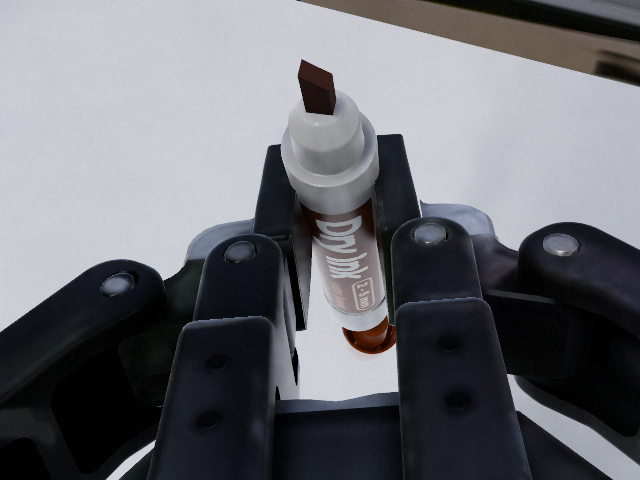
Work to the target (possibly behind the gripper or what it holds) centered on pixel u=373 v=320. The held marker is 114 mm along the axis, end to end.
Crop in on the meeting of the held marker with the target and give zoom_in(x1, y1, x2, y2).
zoom_in(320, 250, 440, 370)
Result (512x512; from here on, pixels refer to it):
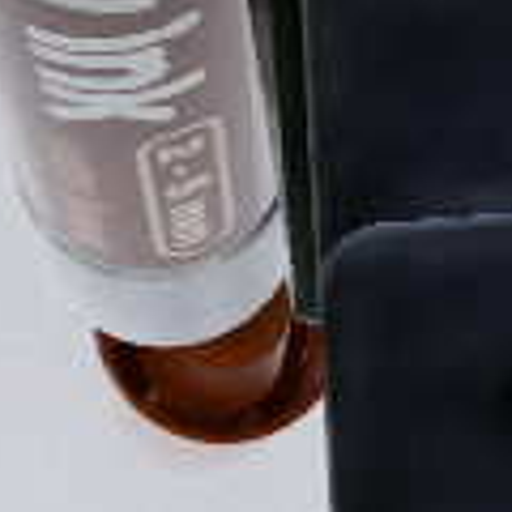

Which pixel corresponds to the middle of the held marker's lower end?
(166, 220)

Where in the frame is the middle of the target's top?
(226, 298)

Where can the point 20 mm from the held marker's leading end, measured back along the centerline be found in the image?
(148, 125)

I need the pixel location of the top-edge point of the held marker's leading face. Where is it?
(164, 97)

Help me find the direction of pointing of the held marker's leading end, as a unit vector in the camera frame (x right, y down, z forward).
[0.11, 0.38, 0.92]

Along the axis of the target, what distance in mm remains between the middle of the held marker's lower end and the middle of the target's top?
Hard to tell from nearly end-on: roughly 0 to 10 mm. A side view would settle it.

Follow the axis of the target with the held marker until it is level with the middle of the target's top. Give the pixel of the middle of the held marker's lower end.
(165, 226)

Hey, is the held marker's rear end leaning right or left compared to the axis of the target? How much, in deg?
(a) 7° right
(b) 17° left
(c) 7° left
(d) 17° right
c

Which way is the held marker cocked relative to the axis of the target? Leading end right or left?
Right

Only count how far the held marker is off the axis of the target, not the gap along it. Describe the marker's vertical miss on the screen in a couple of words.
Too far up

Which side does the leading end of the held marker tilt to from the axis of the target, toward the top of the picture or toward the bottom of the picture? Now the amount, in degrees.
3° down

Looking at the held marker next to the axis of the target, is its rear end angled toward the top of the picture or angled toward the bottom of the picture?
Up

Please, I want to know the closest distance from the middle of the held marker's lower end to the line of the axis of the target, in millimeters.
6.5
